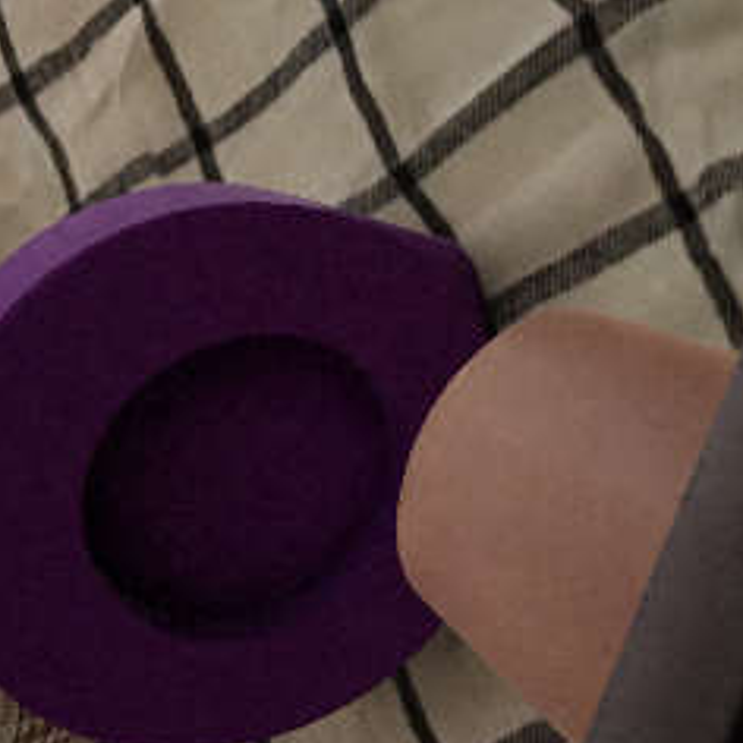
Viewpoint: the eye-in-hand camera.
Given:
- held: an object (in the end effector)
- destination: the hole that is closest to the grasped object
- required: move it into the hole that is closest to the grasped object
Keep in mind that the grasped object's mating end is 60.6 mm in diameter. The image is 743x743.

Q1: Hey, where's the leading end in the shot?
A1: (523,460)
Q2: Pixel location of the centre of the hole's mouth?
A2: (259,492)
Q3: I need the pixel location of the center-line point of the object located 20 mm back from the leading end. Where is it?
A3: (607,509)
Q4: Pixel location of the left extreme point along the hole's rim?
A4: (83,533)
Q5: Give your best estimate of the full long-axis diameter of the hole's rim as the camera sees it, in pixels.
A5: 342
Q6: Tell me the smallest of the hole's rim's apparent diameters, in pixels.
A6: 291
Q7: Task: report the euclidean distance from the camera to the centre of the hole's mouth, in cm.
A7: 22.1 cm
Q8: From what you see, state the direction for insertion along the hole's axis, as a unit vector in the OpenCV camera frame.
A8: [-0.55, -0.28, 0.79]
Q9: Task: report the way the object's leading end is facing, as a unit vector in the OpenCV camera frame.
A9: [-0.73, -0.37, 0.57]
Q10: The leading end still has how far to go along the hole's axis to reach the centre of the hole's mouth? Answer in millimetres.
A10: 41 mm
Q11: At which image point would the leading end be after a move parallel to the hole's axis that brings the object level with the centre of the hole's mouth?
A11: (423,396)
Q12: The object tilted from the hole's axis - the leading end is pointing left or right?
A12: left
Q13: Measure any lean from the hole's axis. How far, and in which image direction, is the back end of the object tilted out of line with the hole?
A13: 14° to the right
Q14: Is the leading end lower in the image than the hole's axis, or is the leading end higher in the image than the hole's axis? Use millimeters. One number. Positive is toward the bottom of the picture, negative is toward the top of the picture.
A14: -13
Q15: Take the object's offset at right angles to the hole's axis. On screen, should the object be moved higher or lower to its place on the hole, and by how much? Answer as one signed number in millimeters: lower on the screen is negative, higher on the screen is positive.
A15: -13 mm
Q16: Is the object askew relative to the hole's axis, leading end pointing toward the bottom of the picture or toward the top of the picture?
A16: up
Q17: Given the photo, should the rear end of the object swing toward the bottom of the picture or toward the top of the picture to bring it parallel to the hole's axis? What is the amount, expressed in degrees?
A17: 9 deg up
